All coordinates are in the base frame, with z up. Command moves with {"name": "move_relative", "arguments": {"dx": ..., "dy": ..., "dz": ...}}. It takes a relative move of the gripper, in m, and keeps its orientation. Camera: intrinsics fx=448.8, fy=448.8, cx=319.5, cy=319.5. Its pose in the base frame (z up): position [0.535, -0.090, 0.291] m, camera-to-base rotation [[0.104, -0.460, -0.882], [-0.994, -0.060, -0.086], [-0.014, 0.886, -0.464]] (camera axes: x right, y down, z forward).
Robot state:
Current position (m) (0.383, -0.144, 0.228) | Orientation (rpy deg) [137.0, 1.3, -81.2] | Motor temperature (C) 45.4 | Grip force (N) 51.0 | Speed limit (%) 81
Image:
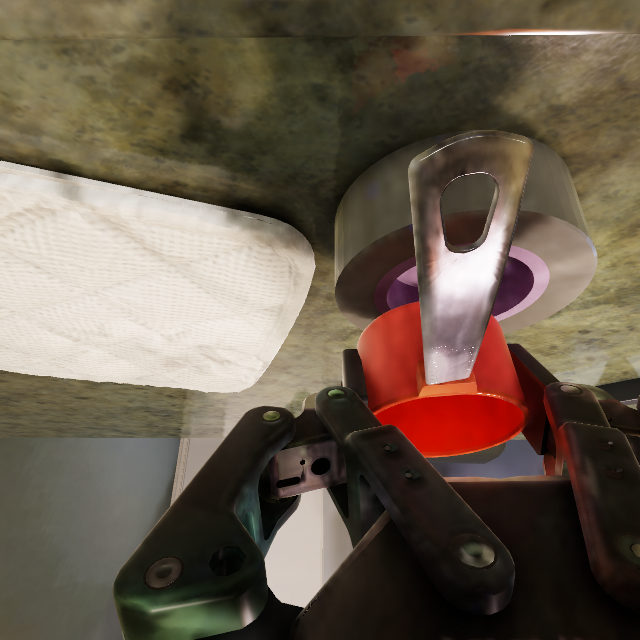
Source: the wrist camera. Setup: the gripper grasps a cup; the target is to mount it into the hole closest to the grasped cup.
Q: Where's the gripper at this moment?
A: (0.383, -0.144, 0.228)
